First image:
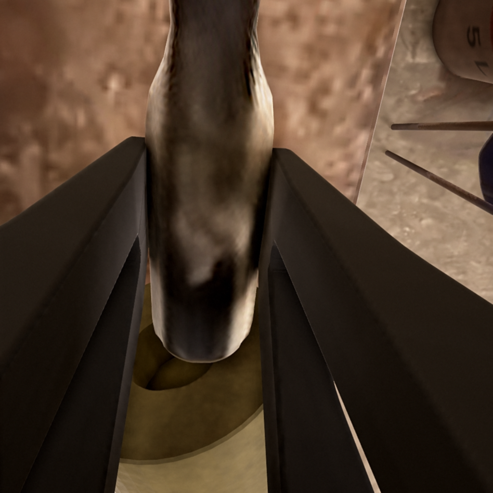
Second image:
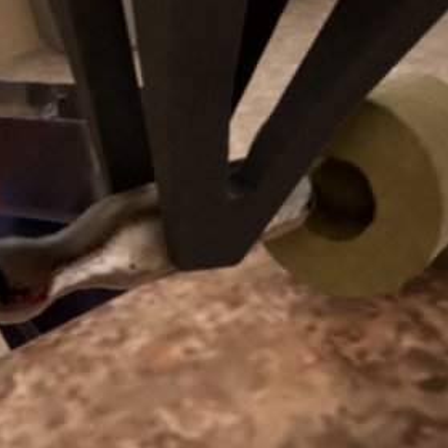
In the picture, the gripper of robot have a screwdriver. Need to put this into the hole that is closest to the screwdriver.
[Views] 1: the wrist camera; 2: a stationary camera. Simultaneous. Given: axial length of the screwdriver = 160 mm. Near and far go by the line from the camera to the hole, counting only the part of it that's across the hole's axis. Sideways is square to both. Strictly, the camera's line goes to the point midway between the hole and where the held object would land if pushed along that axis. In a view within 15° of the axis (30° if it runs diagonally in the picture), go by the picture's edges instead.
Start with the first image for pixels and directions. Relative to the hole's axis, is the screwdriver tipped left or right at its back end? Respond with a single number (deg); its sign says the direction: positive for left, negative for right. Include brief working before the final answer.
Leading end at [202, 337]
50 mm back along its center line: [208, 59]
If it were straight, that would be at [111, 70]
The difference has a component of 94.5 px right
At about 7.85 px/mm, that's 94.5 / 7.85 = 12.0 mm
Its back end leans asin(12.0 / 50) = 14° that way, so its leading end points left
Final answer: -14
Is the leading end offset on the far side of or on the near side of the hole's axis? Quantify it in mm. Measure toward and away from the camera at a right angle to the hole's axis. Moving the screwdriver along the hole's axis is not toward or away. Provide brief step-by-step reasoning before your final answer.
The first image: leading end at [202, 337], hole at [173, 348]
The second image: leading end at [293, 186], hole at [331, 200]
Let g be the gap along the axis, d the offset away from the first image's camera, and s the offset to the right in the first image
s ≈ 5.9 mm
In the first image it looks -0.3 mm out along the axis: 0.7 g + 0.72 d - 0.03 s = -0.3
In the second image it looks -7.0 mm across the axis (down is positive): 0.88 d - 0.47 s = -7.0
Solving: g = 4.8 mm, d = -4.8 mm
Final answer: near side, 4.8 mm
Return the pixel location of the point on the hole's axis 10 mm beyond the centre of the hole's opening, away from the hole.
[159, 313]
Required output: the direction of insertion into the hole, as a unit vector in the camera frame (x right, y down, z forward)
[0.17, 0.78, 0.60]
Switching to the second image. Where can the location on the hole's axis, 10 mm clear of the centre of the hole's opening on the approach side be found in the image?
[308, 214]
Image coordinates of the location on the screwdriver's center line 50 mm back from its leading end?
[88, 256]
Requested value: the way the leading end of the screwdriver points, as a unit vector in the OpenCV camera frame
[0.82, -0.29, 0.49]
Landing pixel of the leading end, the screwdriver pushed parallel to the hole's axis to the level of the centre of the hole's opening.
[303, 180]
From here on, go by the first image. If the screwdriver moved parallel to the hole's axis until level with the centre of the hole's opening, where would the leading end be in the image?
[207, 353]
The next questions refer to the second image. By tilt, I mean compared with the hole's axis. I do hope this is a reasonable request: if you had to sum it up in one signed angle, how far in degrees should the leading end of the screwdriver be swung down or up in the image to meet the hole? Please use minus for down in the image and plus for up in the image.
+8°
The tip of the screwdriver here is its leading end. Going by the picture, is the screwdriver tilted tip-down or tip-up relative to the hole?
tip-down
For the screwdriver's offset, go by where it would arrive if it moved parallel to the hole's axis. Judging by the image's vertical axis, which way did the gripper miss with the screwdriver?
Up
